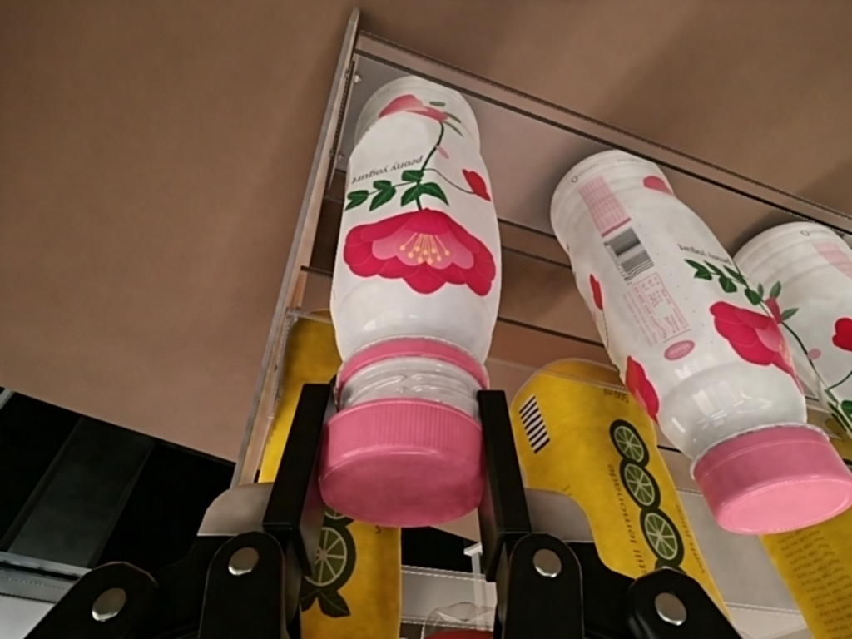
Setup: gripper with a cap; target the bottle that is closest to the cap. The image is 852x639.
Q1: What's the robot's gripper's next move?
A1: Shift the cap 2 mm to the right. Then push it straight on.

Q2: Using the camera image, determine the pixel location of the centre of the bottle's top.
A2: (411, 440)

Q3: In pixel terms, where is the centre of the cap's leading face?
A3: (404, 447)

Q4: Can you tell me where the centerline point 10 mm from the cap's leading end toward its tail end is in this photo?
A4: (402, 486)

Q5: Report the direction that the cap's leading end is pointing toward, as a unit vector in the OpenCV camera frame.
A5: [0.00, -0.70, 0.72]

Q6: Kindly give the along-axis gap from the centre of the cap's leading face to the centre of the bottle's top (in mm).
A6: 2

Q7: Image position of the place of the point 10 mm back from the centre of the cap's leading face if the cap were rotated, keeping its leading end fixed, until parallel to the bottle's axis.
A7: (403, 486)
